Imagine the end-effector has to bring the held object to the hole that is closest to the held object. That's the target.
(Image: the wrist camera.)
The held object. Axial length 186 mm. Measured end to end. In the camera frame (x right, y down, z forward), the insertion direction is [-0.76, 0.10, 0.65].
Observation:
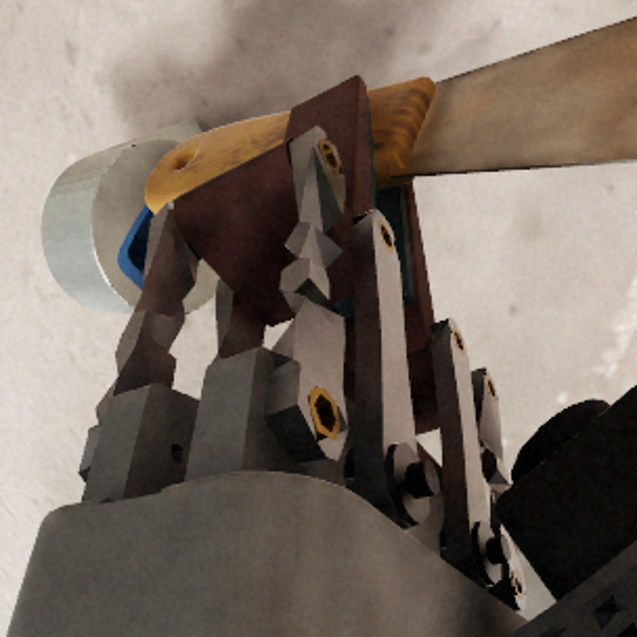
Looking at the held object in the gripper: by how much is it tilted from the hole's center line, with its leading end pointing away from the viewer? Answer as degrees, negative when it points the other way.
-3

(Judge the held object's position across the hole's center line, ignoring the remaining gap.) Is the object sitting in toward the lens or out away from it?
in

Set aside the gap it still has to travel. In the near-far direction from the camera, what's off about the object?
It's too near the camera.

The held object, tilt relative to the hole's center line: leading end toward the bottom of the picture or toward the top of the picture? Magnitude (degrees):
down, 3°

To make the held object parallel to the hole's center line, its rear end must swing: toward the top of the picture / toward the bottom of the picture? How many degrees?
down, 3°
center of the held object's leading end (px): x=167, y=185
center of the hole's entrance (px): x=169, y=227
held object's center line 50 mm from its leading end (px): x=274, y=159
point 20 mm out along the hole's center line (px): x=205, y=224
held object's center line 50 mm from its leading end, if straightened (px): x=270, y=168
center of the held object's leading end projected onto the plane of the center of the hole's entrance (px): x=156, y=187
